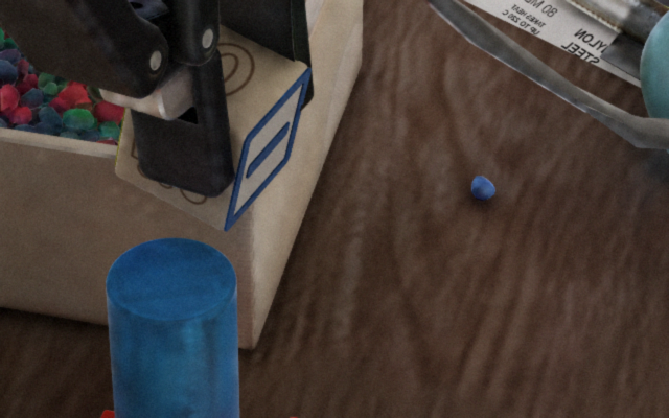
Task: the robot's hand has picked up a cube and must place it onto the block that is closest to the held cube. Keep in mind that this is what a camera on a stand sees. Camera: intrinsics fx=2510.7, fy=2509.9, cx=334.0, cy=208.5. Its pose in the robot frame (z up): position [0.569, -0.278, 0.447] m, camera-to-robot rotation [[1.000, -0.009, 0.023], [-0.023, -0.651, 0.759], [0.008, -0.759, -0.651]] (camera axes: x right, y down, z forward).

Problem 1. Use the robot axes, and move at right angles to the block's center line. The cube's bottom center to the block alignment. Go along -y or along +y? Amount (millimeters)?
-y, 20.8 mm

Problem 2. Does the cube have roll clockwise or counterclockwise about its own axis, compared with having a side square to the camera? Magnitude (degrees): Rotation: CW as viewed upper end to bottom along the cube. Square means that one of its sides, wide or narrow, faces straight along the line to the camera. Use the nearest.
clockwise, 26.5°

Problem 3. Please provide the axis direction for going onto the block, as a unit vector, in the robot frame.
[0.00, 0.00, -1.00]

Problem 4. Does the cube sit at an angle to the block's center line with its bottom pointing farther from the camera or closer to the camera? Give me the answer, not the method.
farther

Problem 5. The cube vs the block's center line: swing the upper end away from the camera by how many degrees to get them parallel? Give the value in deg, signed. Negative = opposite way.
5.4

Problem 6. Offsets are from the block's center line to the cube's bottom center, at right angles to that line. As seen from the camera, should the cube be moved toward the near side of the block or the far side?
near

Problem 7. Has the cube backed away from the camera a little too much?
Yes

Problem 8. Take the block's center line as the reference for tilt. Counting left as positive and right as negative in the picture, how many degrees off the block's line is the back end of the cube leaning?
-7.2°

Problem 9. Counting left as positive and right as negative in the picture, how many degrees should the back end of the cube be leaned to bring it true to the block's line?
7.2°

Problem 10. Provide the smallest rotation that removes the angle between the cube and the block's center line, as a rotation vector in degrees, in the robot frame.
[-5, -7, 0]

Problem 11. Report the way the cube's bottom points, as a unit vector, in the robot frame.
[-0.13, 0.09, -0.99]
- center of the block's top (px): (171, 278)
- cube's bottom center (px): (201, 167)
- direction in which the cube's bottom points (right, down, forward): [-0.14, 0.69, 0.71]
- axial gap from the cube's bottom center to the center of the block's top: 15.1 mm
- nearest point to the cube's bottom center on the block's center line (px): (168, 228)
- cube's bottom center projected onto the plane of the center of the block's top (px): (202, 217)
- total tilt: 9.0°
